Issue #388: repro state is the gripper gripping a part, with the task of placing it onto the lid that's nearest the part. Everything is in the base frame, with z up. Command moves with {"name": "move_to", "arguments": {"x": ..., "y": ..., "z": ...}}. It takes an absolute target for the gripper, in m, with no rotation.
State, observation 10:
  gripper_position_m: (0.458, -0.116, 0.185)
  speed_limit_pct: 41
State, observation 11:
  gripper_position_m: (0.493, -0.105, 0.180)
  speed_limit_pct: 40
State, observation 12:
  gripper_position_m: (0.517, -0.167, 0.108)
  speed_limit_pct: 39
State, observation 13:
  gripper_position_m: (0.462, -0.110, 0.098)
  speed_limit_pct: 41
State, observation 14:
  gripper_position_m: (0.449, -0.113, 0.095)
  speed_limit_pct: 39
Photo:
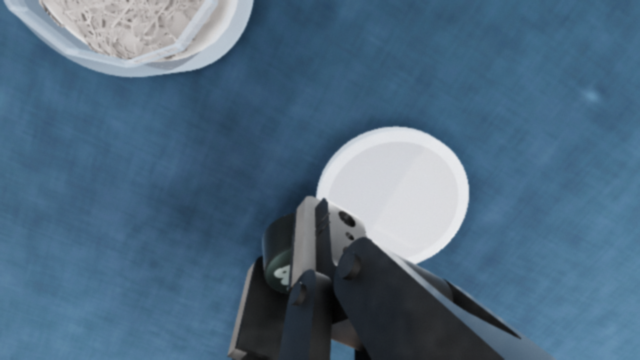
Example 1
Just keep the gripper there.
{"name": "move_to", "arguments": {"x": 0.449, "y": -0.113, "z": 0.095}}

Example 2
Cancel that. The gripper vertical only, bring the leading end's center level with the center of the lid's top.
{"name": "move_to", "arguments": {"x": 0.449, "y": -0.113, "z": 0.089}}
